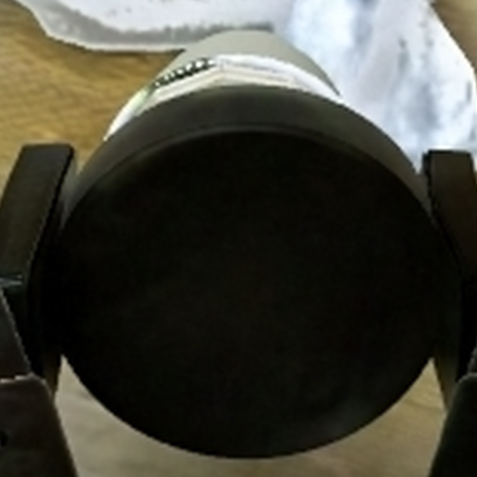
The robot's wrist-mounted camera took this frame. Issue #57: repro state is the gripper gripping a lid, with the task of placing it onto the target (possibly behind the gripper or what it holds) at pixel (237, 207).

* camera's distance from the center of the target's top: 19.4 cm
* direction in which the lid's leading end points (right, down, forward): [-0.09, -0.43, 0.90]
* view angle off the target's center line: 11 degrees
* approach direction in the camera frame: [-0.11, -0.14, 0.99]
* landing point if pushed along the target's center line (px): (250,209)
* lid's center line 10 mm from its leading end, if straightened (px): (251,270)
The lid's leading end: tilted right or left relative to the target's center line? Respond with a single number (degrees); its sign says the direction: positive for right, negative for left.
0
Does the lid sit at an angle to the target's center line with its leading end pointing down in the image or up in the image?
up
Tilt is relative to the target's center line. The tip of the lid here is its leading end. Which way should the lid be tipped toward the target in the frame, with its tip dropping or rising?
dropping
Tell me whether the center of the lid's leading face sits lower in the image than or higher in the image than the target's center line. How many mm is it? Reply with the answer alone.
0 mm
